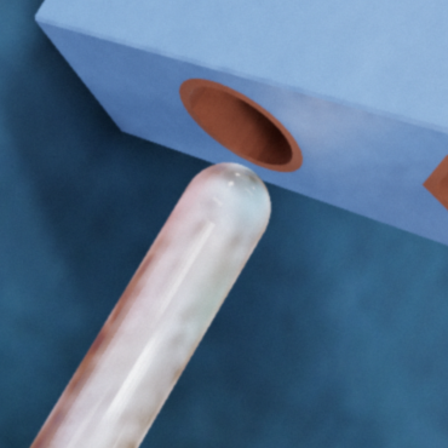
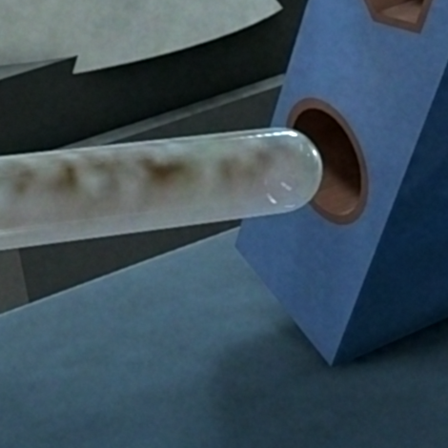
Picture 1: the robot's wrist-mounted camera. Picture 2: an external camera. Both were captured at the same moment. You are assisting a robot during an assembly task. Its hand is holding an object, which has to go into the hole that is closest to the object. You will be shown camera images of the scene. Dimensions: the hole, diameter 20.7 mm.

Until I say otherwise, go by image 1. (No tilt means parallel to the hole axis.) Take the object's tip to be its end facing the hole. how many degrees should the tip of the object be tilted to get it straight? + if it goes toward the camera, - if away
+11°
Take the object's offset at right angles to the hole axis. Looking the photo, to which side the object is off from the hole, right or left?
Right
